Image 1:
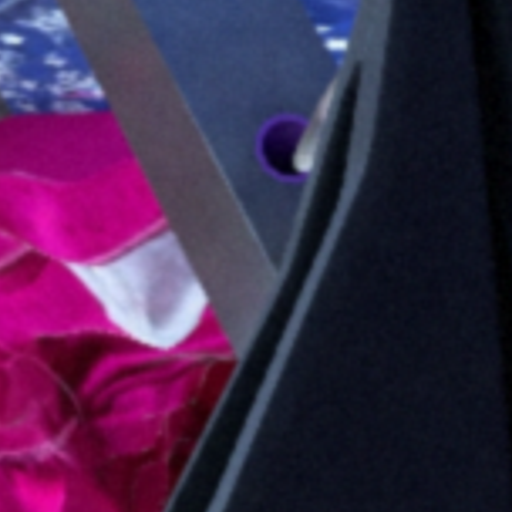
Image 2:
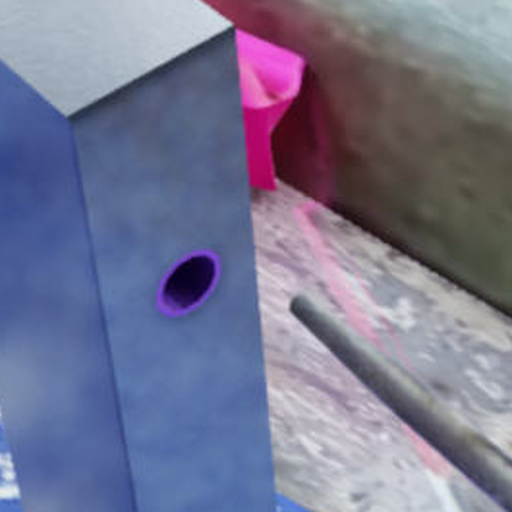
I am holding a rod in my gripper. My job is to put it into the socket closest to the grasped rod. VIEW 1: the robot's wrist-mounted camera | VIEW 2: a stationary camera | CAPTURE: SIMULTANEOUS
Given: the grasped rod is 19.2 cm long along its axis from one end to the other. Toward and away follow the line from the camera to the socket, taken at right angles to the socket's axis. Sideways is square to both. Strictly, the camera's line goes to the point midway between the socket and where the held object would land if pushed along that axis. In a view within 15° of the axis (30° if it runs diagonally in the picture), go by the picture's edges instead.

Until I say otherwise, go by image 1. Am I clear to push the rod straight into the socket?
No. Move the rod 1.7 mm to the right and 7.1 mm toward the top of the picture. Then guide it straight in.
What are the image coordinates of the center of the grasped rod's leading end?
(302, 163)
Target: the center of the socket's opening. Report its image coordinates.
(290, 147)
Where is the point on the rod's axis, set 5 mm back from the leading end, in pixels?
(310, 150)
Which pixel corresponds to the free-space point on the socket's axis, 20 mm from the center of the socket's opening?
(323, 95)
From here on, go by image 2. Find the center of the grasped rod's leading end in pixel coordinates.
(294, 299)
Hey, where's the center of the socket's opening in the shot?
(188, 283)
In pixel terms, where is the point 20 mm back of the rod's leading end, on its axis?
(415, 404)
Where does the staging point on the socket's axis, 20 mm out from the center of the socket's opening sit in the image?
(295, 380)
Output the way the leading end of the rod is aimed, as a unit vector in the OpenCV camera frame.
[-0.52, -0.50, 0.69]
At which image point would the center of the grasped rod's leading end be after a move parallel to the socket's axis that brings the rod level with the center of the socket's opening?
(217, 232)
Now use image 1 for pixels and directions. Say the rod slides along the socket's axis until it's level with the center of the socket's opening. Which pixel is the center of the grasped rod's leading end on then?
(279, 197)
